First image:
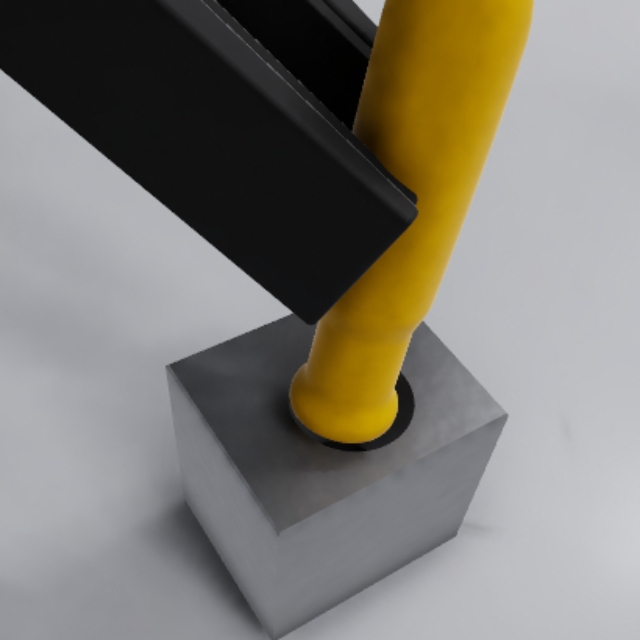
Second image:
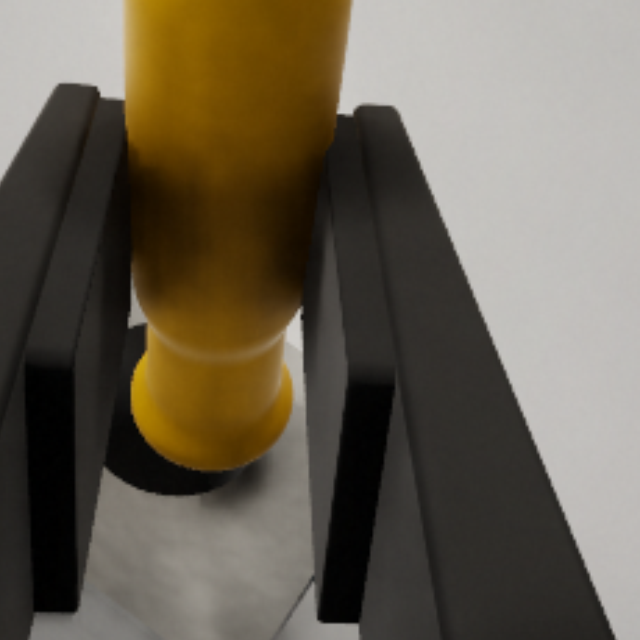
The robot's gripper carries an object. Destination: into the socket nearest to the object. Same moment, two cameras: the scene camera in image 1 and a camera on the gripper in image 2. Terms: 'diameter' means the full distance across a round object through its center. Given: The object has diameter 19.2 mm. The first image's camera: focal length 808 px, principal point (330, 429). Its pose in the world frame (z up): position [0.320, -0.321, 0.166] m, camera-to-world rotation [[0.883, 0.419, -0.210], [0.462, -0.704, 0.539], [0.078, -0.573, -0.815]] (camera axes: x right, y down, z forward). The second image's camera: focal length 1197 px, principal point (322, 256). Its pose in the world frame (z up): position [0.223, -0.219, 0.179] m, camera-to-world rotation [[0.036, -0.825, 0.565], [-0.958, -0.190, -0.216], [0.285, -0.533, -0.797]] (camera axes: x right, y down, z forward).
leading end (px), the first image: (341, 406)
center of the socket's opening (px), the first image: (351, 398)
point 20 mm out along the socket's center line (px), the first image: (363, 324)
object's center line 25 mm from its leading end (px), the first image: (374, 295)
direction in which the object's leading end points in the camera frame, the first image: [-0.20, 0.68, 0.71]
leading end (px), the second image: (212, 403)
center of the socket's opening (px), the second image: (173, 405)
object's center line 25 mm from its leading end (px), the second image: (219, 283)
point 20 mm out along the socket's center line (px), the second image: (207, 324)
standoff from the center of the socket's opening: 2 mm
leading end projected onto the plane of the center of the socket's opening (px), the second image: (208, 411)
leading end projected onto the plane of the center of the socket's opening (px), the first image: (340, 414)
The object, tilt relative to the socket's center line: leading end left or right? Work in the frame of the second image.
right
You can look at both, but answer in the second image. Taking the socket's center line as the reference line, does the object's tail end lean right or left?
left
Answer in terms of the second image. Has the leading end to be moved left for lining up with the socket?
yes
